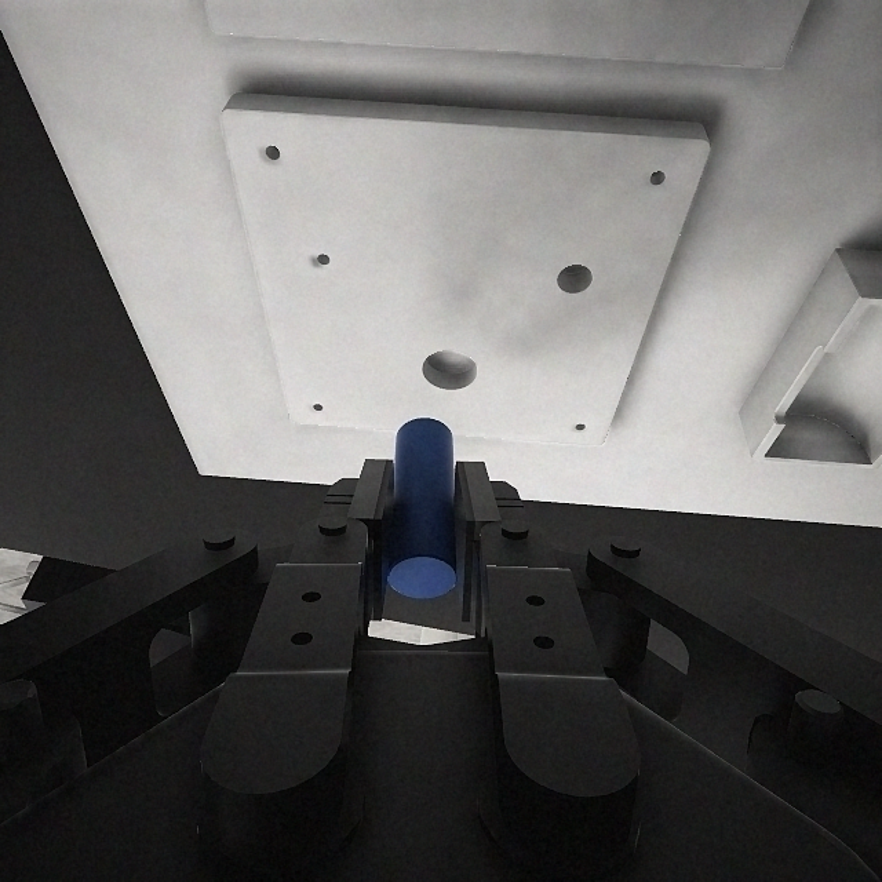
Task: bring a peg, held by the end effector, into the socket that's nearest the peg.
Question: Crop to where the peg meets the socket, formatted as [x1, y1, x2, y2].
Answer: [190, 220, 640, 670]
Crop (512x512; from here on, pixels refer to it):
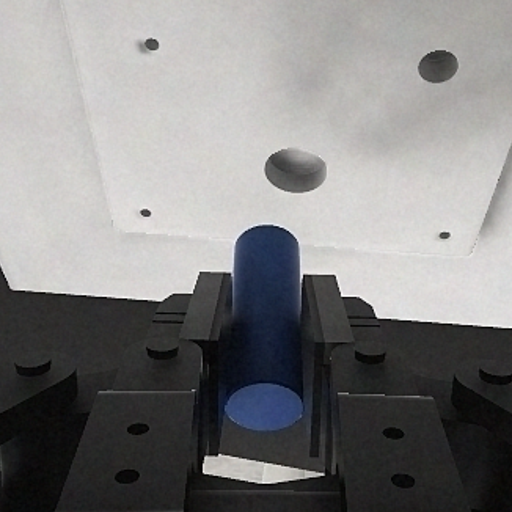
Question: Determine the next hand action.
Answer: Swing the peg's back end 4° to the left and 11° away from the viewer, pivoting on its leading end. Move the peg 5.5 mm to the right and 1.4 mm away from the viewer. Then slide it straight in.
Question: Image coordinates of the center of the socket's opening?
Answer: (295, 171)
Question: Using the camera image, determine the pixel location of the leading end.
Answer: (267, 248)
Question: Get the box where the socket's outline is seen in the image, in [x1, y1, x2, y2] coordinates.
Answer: [265, 148, 327, 192]
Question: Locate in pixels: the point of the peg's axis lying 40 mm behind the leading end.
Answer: (265, 373)
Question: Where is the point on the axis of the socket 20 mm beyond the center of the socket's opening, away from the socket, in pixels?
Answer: (290, 226)
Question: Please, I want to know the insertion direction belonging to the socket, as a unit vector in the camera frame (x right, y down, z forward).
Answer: [0.07, -0.78, 0.62]
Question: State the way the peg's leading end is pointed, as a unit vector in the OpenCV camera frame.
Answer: [-0.01, -0.65, 0.76]
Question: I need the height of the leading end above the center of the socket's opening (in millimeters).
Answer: 29.5 mm
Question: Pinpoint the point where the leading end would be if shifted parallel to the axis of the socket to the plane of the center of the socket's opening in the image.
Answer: (276, 165)
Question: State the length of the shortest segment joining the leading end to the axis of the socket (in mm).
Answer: 5.6 mm
